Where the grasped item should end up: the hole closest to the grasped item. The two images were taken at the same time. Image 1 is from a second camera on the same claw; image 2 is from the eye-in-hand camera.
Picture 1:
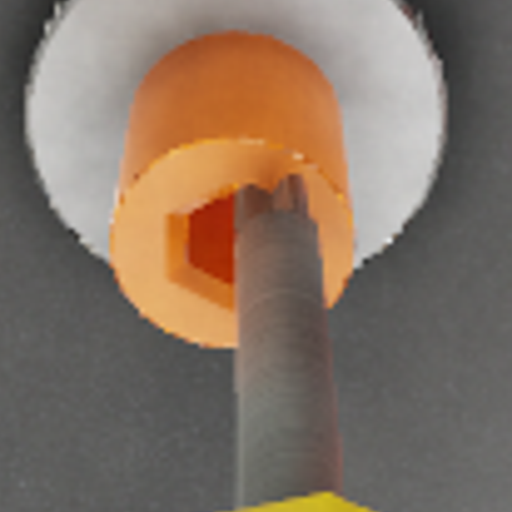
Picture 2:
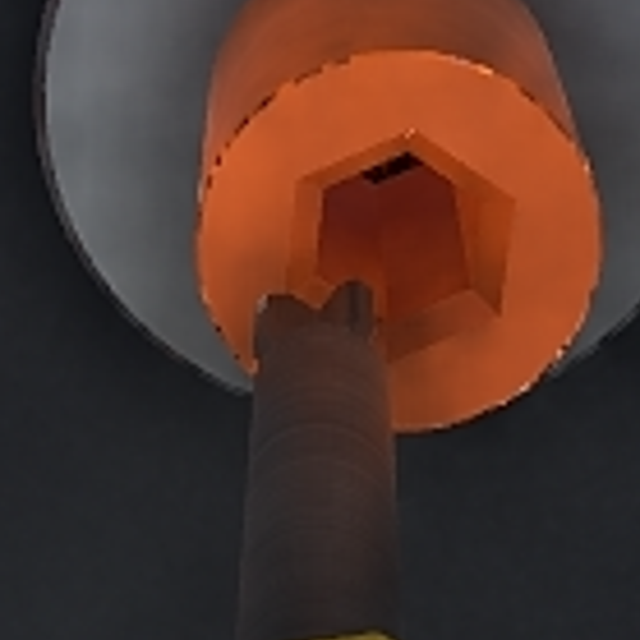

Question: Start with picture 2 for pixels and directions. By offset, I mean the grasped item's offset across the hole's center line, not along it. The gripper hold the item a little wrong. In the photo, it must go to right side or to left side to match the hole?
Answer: Right side

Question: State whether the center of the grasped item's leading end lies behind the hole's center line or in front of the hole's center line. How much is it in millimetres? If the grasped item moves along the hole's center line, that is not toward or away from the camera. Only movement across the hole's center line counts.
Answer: behind, 5 mm

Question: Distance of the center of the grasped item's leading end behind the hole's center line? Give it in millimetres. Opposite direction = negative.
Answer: 5

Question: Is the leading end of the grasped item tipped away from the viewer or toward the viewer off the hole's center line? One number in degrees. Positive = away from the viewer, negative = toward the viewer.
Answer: 0

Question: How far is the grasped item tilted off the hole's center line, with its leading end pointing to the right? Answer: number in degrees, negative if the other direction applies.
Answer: 1
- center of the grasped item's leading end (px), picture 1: (275, 202)
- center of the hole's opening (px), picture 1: (232, 248)
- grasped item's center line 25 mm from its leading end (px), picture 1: (282, 325)
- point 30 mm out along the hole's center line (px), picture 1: (228, 405)
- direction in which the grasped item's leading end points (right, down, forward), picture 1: [-0.01, -0.70, 0.71]
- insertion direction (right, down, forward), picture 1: [0.00, -0.70, 0.71]
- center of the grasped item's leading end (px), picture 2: (322, 329)
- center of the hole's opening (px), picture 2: (399, 248)
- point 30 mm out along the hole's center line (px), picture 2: (419, 432)
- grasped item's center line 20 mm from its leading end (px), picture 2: (321, 452)
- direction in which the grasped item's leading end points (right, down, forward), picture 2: [0.00, -0.38, 0.92]
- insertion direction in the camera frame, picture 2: [-0.02, -0.38, 0.92]
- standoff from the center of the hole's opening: 0 mm
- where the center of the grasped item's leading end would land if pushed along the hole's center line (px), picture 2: (322, 327)
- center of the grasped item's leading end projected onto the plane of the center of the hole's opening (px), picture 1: (275, 201)

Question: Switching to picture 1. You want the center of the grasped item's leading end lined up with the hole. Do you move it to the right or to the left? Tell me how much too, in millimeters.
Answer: left, 5 mm

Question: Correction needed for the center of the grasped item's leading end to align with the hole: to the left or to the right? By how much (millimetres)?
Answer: left, 5 mm
